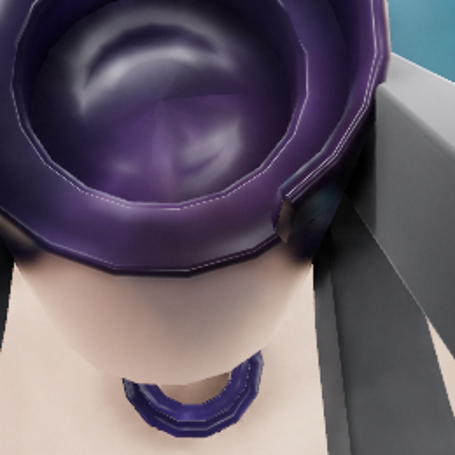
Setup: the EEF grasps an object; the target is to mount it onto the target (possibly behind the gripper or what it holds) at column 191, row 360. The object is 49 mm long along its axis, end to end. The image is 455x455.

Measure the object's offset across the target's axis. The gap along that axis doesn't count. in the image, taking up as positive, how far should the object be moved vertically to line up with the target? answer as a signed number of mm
-5 mm
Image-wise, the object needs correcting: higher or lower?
Lower
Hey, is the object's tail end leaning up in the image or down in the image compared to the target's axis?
up
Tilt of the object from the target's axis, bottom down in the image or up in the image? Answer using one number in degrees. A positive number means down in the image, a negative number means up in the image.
4.5
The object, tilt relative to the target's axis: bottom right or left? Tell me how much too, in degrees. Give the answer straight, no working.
0.1° right
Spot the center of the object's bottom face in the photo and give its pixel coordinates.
(167, 246)
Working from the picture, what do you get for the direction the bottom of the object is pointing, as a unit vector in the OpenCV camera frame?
[-0.03, 0.37, 0.93]
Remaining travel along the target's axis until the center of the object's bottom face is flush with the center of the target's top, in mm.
Unclear when looking along the axis: roughly 51 to 70 mm. A look from the side would help.
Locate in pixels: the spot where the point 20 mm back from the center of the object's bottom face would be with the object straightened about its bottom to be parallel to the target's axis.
(164, 198)
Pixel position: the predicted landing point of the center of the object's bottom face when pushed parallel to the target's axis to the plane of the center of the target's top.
(171, 329)
